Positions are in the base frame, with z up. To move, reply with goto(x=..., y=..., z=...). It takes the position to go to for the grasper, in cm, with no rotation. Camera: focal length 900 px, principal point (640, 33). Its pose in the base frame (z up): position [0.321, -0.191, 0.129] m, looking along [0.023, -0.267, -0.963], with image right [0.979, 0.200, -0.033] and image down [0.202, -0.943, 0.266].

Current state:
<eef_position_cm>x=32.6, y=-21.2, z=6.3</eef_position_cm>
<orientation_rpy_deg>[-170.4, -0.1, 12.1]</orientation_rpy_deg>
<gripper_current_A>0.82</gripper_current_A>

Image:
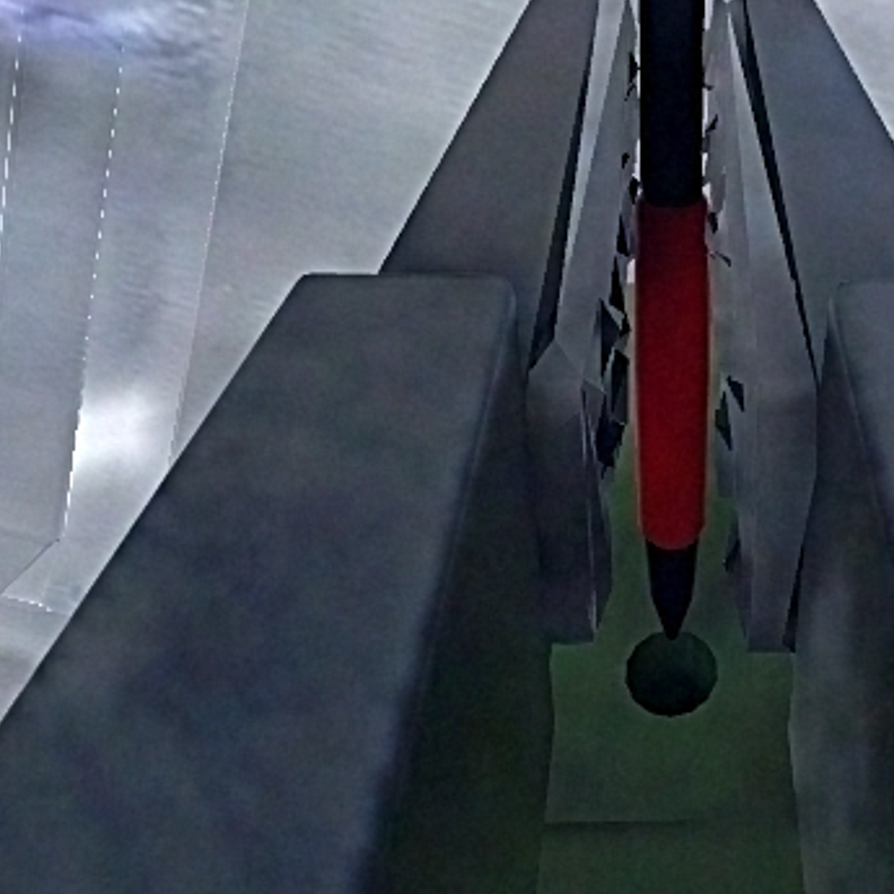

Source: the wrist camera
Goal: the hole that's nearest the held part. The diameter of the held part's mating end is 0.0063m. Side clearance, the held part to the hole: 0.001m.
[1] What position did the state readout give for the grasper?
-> x=32.6, y=-21.2, z=6.3
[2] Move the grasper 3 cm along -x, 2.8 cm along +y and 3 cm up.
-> goto(x=29.6, y=-18.4, z=9.3)
